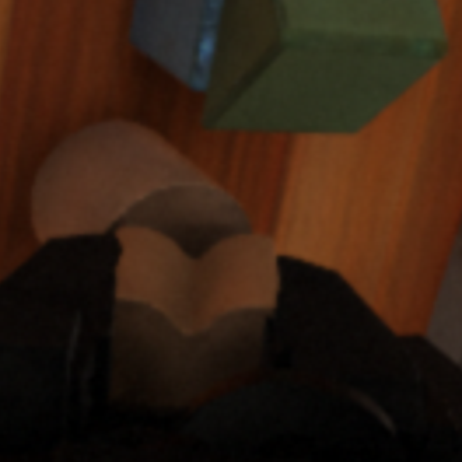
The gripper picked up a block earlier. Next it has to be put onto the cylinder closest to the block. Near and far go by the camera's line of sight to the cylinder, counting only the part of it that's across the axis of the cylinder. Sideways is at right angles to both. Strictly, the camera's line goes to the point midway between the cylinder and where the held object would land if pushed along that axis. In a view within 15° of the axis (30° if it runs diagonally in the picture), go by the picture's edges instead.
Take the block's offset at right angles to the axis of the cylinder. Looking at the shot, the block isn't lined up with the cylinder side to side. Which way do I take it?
Right
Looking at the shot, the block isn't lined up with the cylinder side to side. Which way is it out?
Left
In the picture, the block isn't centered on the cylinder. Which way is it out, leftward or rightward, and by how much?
Leftward, 2.1 mm
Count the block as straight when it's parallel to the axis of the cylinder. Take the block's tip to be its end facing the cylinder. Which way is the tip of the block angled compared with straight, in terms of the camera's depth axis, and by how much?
Away from the camera, 19°
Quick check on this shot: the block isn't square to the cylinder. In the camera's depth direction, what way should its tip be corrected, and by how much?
Toward the camera, 19°
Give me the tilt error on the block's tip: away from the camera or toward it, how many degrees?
Away from the camera, 19°
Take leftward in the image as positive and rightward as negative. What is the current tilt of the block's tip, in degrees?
-18°
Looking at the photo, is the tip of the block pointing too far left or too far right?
It's pointing too far right.
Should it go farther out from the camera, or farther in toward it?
Farther in toward the camera, 1.6 mm.
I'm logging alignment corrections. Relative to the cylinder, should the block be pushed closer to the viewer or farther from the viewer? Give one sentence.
It should be pushed closer to the viewer.
